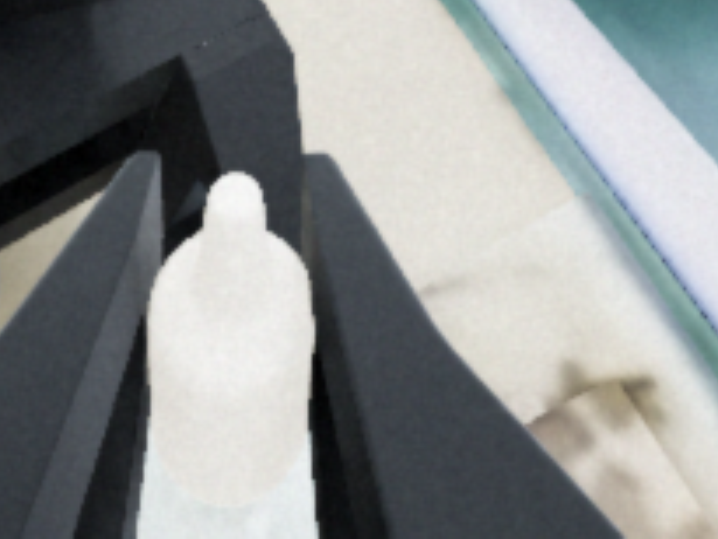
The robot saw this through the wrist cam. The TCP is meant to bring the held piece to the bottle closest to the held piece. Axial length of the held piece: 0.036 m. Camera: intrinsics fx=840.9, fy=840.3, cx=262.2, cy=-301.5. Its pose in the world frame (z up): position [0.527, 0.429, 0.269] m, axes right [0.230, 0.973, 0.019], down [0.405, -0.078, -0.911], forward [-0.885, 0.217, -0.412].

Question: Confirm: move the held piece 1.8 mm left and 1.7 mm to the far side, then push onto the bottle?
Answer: Yes. It's already straight, so go ahead.

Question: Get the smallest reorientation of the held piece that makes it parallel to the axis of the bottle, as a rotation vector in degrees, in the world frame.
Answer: [-1, -2, 0]

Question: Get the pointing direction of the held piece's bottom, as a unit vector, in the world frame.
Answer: [-0.03, 0.02, -1.00]

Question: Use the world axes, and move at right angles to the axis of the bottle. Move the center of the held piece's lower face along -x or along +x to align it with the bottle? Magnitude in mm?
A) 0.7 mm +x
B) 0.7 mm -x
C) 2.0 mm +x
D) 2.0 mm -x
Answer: D

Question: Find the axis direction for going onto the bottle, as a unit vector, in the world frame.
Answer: [0.00, 0.00, -1.00]

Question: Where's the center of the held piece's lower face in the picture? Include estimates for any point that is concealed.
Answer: (230,403)

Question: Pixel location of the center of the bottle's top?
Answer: (213,462)

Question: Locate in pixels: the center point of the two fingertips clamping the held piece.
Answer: (231,198)

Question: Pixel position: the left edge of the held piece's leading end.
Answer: (149,407)

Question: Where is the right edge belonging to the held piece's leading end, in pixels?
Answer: (310,399)

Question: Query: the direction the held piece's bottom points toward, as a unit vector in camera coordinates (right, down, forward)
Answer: [0.00, 0.90, 0.44]

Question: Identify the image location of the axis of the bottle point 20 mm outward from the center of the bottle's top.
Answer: (213,361)

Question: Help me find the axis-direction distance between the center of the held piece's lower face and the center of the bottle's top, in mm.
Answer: 15.4

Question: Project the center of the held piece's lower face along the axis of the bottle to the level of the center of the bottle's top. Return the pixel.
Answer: (229,479)

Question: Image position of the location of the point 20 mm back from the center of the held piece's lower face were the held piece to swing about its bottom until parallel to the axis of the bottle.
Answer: (230,286)
